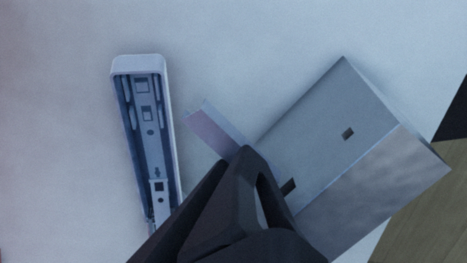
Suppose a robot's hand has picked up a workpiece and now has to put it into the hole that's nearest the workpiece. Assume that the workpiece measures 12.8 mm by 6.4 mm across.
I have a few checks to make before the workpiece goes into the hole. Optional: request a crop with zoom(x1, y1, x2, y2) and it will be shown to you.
zoom(160, 80, 320, 240)
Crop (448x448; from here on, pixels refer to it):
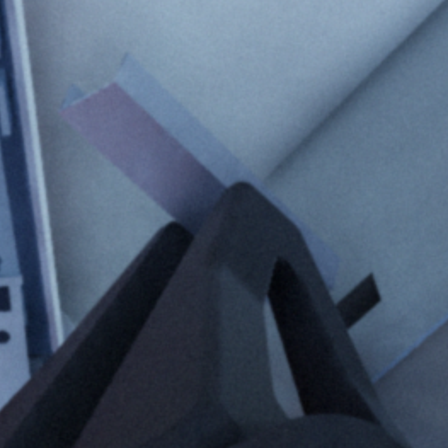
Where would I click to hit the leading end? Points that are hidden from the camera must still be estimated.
(306, 283)
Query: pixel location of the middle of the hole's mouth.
(347, 311)
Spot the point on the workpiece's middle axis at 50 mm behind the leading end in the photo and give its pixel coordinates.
(97, 87)
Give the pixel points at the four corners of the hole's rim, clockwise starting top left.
(315, 322), (371, 271), (381, 300), (323, 352)
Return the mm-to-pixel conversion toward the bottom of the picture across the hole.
5.9
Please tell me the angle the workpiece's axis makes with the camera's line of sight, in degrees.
57°
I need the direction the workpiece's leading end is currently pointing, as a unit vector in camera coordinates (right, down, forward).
[0.65, 0.63, 0.42]
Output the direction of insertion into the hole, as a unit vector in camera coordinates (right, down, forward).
[0.75, 0.52, 0.40]
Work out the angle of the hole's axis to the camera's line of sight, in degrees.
56°
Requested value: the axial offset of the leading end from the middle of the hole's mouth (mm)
9.6 mm
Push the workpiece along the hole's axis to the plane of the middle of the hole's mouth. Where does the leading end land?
(347, 310)
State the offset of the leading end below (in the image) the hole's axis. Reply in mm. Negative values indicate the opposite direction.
-0.1
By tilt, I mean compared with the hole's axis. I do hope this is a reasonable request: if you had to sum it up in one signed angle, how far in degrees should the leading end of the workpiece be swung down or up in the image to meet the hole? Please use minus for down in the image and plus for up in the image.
+8°
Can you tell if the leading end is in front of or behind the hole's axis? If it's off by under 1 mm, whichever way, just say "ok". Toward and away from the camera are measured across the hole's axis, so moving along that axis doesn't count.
ok
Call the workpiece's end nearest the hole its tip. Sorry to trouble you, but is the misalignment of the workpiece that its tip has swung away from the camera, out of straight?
Yes
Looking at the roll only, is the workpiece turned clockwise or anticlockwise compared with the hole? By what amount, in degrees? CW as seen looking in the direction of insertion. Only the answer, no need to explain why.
clockwise, 24°
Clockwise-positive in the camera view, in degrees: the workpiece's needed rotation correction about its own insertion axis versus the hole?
-24°
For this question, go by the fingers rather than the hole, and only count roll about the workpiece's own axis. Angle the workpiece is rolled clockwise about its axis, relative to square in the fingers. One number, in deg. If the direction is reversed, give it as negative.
13
